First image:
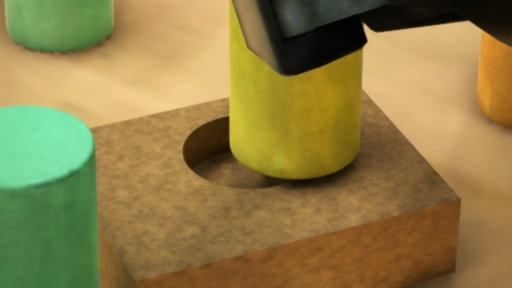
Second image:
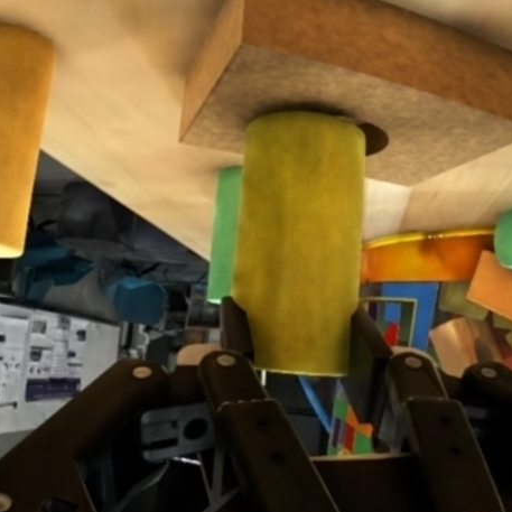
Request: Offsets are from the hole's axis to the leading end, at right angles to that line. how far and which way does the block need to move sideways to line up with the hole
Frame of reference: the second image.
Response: 8.1 mm right

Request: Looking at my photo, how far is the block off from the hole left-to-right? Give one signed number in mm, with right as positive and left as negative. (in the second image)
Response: -8.1 mm

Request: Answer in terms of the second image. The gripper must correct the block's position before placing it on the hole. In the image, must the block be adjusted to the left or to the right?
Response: To the right

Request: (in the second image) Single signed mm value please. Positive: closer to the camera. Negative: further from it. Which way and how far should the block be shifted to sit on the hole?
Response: -10.3

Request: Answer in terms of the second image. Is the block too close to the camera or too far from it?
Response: Too close
